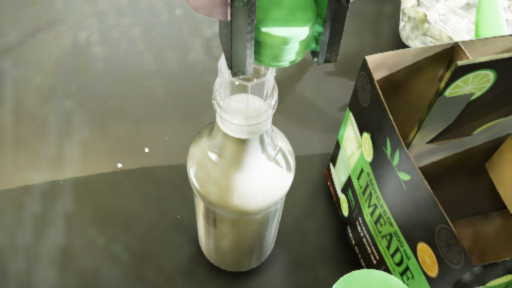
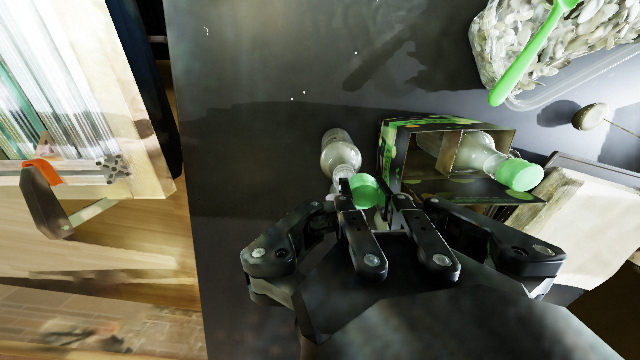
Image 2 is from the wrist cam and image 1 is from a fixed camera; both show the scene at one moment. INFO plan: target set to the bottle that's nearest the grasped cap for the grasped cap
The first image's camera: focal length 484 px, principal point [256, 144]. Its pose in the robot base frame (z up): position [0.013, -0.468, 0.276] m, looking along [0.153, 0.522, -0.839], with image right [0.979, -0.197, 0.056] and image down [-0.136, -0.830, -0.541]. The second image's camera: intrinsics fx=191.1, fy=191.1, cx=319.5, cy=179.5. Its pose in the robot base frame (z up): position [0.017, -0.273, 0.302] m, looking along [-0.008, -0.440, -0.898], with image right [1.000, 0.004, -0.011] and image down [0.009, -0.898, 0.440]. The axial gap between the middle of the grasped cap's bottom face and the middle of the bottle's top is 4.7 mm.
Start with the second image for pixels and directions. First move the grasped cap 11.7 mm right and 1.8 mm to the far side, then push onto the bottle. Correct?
No. That move goes the wrong way. Swing the grasped cap's rear end 2.5° right and 6.4° to the near side, pivoting on its leading end. Move the grasped cap 11.7 mm left and 1.8 mm to the far side. Then slide it straight on.
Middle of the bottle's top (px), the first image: [247, 63]
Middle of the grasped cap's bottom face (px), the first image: [273, 38]
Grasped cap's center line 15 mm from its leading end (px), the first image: [278, 9]
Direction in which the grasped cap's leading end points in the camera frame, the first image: [-0.08, 0.44, 0.90]
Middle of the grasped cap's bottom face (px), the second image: [360, 185]
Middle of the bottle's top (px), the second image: [347, 188]
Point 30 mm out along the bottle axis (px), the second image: [351, 207]
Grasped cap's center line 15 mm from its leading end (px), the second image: [363, 195]
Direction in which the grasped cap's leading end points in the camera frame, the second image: [0.01, -0.54, 0.84]
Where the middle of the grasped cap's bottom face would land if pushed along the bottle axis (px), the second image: [359, 182]
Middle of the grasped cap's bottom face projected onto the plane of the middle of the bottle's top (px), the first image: [272, 48]
